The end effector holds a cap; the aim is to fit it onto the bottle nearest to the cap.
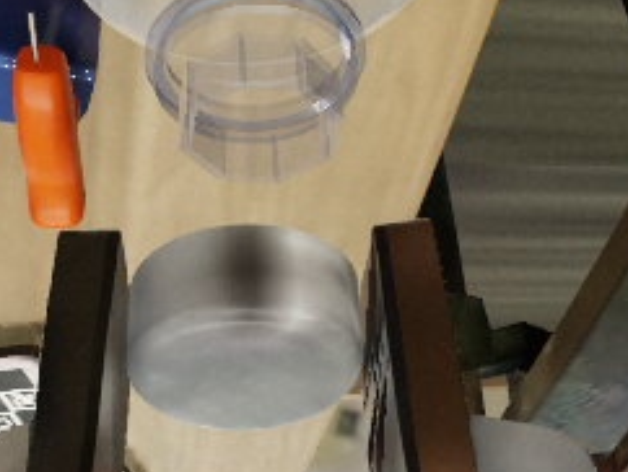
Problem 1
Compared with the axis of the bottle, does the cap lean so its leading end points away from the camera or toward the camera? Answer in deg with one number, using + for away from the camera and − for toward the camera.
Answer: 1
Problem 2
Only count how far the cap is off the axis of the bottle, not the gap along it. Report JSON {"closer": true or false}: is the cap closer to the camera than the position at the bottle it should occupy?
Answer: {"closer": true}
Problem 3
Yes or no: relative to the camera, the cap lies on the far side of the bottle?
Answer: No
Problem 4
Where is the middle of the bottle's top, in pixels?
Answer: (261, 134)
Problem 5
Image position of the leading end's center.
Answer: (244, 293)
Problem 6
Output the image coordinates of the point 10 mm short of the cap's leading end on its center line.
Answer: (245, 367)
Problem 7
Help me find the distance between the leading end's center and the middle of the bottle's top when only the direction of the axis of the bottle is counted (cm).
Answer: 2.59
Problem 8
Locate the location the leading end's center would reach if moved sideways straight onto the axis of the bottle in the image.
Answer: (270, 302)
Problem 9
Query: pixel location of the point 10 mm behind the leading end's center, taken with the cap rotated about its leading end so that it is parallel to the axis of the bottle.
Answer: (246, 368)
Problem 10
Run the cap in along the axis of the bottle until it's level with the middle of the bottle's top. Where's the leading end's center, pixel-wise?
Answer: (237, 124)
